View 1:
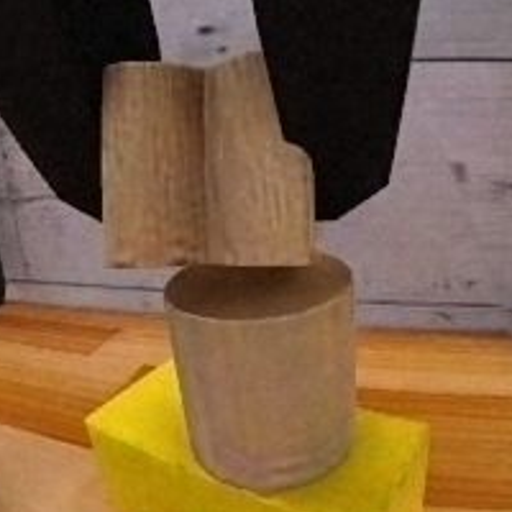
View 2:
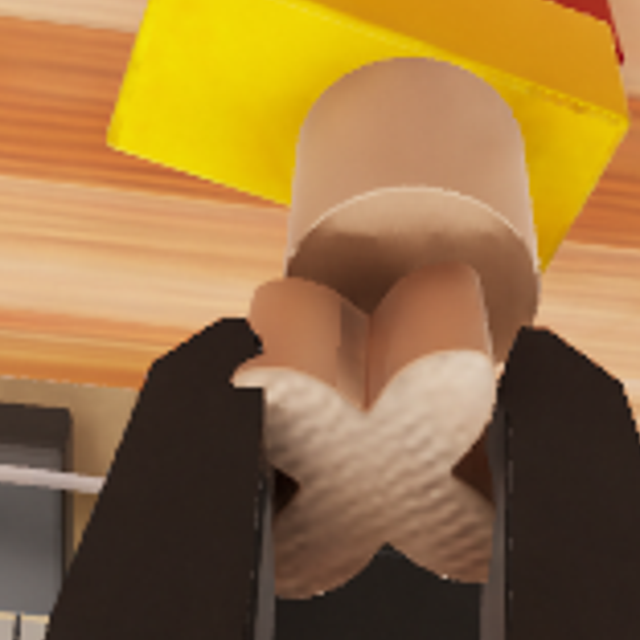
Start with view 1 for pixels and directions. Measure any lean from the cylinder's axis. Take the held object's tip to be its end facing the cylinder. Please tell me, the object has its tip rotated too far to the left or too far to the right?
Too far to the left.

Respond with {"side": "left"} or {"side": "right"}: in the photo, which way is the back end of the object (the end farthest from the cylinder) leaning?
{"side": "right"}

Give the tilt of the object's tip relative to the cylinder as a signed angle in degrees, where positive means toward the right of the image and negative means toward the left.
-5°

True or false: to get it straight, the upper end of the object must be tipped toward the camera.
True

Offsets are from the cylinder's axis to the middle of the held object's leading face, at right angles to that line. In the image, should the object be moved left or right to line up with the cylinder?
Right

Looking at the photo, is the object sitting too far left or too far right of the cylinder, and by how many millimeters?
Too far left, 5.2 mm

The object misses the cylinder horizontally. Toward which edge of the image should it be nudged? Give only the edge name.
right

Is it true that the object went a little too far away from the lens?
No
